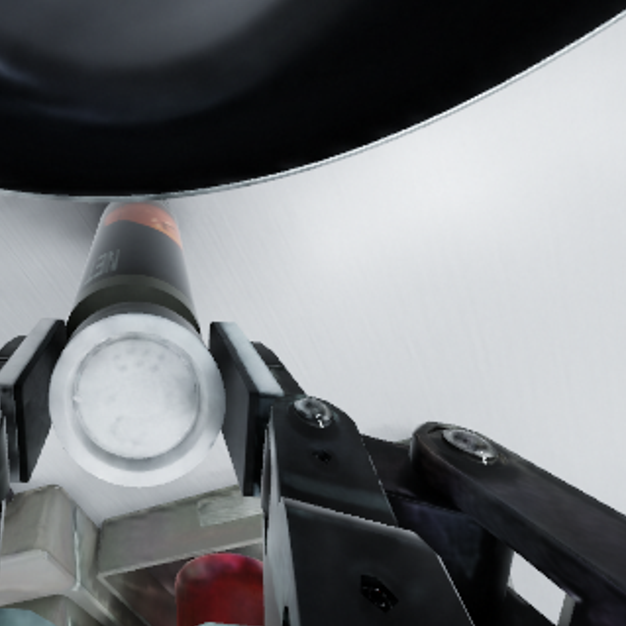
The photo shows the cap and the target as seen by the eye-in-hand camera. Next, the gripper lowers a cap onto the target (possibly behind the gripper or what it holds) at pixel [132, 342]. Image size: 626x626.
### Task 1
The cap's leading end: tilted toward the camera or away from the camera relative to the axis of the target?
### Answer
Away
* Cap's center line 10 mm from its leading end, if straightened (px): (134, 409)
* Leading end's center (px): (135, 377)
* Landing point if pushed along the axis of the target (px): (137, 345)
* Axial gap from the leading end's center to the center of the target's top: 12.4 mm
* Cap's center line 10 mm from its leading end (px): (135, 396)
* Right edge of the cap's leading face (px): (213, 383)
